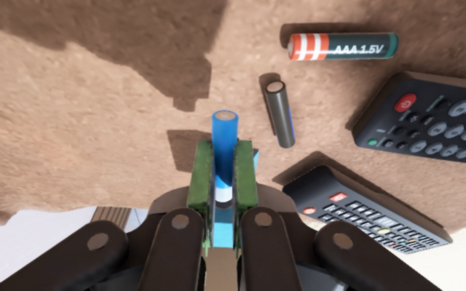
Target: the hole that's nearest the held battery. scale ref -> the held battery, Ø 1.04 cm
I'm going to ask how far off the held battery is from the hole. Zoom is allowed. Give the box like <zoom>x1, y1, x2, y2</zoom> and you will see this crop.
<zoom>160, 120, 310, 270</zoom>
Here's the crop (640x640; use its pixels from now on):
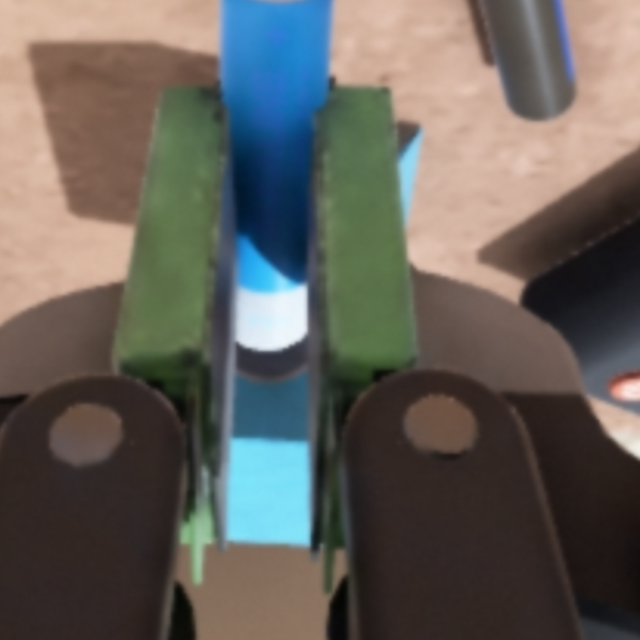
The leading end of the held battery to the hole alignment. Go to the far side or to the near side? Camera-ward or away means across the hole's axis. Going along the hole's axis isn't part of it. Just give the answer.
far side
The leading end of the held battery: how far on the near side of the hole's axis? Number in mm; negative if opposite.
+9.1
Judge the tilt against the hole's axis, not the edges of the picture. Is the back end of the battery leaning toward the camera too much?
No
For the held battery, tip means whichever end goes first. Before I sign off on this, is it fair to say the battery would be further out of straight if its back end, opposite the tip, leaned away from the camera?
Yes
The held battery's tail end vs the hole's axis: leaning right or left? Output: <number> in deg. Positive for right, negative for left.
+2
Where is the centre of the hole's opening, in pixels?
x=269, y=328
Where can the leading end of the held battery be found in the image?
x=267, y=318
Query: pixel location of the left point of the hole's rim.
x=216, y=329
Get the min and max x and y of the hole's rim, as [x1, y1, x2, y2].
[216, 283, 321, 377]
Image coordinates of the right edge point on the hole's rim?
x=321, y=327
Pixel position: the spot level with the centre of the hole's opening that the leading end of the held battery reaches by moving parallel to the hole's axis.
x=267, y=391
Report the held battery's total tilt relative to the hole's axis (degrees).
14 degrees
